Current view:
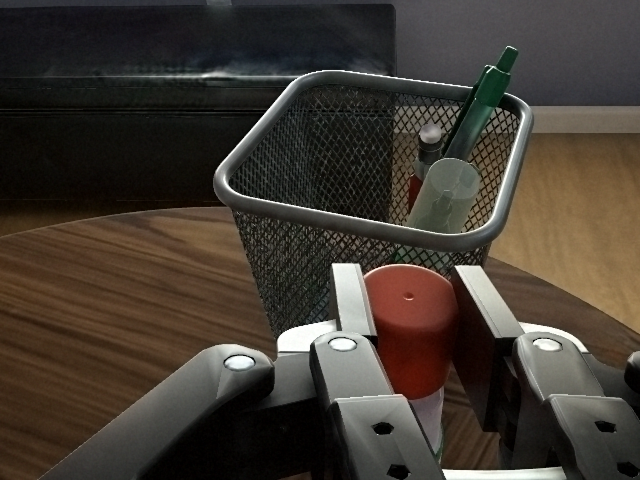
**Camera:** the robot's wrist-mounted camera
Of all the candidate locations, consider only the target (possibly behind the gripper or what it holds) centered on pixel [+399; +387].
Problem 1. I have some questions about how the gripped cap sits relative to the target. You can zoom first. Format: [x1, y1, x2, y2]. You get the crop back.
[300, 250, 490, 440]
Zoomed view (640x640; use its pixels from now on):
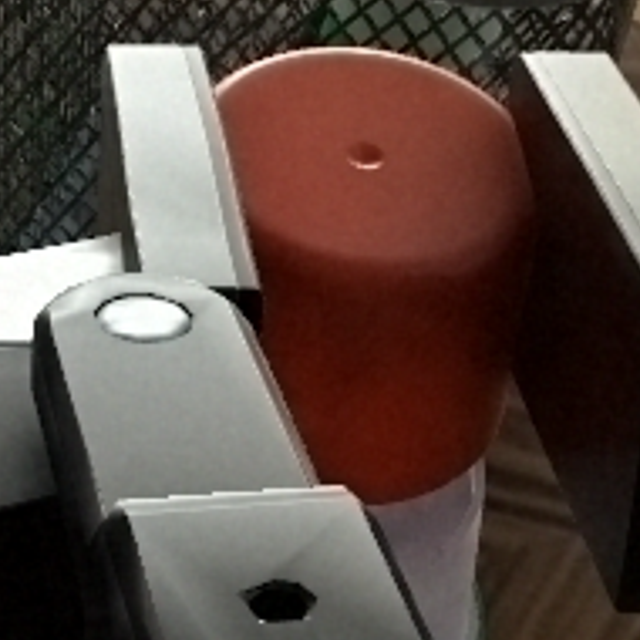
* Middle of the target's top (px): (333, 463)
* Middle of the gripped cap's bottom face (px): (328, 371)
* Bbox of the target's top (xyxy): [184, 348, 486, 589]
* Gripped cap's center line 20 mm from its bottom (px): (363, 171)
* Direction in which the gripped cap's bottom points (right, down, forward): [-0.05, 0.80, 0.60]
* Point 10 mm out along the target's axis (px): (339, 378)
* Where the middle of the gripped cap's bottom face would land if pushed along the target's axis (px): (322, 463)
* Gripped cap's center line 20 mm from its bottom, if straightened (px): (340, 182)

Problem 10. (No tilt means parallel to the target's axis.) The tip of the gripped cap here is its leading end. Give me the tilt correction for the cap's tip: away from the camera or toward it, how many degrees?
Away from the camera, 4°

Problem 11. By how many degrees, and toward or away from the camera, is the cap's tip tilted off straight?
4 degrees, toward the camera.

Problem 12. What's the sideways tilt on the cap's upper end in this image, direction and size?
Right, 4°

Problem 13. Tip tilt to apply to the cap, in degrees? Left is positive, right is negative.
-4°
